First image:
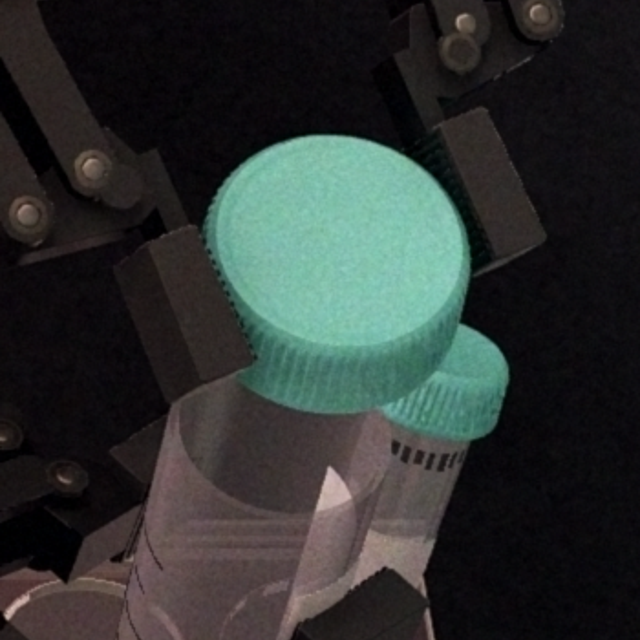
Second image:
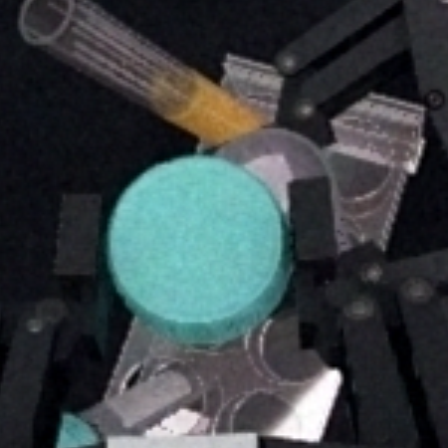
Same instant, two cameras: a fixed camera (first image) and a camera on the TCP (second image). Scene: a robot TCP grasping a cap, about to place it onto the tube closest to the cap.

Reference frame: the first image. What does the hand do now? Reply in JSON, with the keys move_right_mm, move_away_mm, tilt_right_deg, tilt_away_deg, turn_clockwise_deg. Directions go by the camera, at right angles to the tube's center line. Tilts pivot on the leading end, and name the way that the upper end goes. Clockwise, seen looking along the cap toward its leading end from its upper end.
{"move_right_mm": -0.9, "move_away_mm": -17.9, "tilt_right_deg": 1, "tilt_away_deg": 9, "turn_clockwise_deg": 0}
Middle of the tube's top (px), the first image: [281, 430]
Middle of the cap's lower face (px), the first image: [325, 298]
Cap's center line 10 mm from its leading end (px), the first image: [335, 256]
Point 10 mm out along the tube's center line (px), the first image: [295, 380]
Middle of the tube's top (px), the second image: [267, 194]
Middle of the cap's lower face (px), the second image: [202, 257]
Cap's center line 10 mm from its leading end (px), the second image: [197, 244]
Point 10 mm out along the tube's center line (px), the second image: [260, 183]
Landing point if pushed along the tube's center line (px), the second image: [208, 261]
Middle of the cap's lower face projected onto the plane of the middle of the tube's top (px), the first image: [317, 328]
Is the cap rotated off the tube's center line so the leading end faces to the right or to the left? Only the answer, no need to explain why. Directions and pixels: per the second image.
Left
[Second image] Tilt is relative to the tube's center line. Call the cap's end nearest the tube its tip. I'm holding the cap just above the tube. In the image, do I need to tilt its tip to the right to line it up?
Yes
